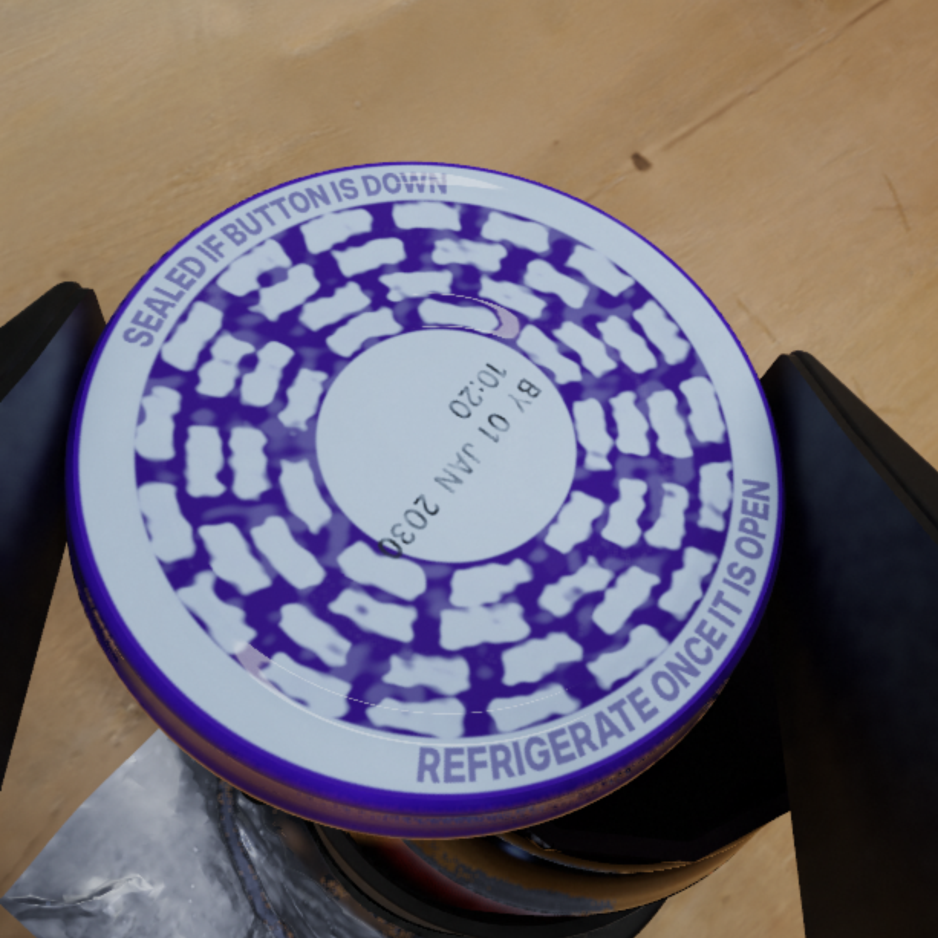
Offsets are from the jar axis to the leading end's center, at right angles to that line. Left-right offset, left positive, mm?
27 mm
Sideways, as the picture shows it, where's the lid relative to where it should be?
Too far left
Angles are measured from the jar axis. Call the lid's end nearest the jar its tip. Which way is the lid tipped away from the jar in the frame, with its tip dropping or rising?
dropping
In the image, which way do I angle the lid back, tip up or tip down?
Tip up
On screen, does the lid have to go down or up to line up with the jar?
Down
